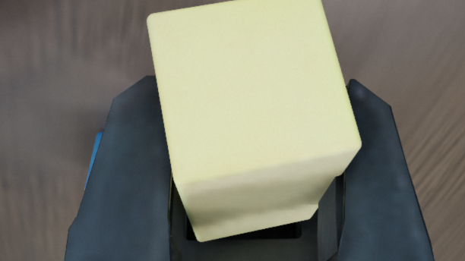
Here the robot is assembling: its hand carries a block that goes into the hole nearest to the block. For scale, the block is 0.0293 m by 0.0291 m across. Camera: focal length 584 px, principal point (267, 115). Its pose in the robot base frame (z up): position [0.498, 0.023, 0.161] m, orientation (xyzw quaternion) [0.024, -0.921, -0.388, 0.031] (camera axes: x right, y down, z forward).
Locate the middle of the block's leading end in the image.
(243, 174)
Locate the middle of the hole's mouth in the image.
(242, 183)
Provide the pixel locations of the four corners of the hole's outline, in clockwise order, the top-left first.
(187, 131), (295, 131), (302, 238), (184, 240)
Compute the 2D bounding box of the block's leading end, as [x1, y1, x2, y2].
[177, 111, 312, 243]
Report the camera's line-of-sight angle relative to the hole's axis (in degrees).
20°
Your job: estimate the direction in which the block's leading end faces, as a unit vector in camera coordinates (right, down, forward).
[-0.06, 0.34, 0.94]
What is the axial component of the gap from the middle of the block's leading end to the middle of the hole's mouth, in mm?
5.3 mm
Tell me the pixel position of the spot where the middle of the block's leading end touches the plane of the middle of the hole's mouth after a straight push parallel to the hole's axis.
(243, 181)
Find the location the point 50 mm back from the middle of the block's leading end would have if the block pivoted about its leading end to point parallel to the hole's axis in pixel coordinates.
(255, 77)
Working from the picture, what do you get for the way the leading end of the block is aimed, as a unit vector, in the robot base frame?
[-0.02, 0.91, -0.41]
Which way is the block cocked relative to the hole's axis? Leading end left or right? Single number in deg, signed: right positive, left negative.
1
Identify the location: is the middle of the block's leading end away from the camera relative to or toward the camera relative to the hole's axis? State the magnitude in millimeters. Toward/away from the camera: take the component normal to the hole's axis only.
Away, 0.4 mm
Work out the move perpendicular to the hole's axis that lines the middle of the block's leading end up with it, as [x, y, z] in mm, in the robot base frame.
[0.1, 0.1, 0.3]
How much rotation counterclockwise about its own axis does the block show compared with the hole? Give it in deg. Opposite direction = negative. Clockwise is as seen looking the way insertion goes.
11
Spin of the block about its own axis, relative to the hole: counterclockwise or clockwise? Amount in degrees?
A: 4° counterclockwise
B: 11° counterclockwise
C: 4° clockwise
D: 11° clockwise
B
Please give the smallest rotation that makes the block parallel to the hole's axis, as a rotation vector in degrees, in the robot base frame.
[6, 0, -1]
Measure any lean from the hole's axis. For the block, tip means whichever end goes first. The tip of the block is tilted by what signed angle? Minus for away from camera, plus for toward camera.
-6°
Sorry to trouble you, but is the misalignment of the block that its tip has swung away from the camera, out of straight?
Yes
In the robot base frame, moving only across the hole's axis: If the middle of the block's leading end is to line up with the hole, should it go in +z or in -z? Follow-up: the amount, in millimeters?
+z, 0.3 mm
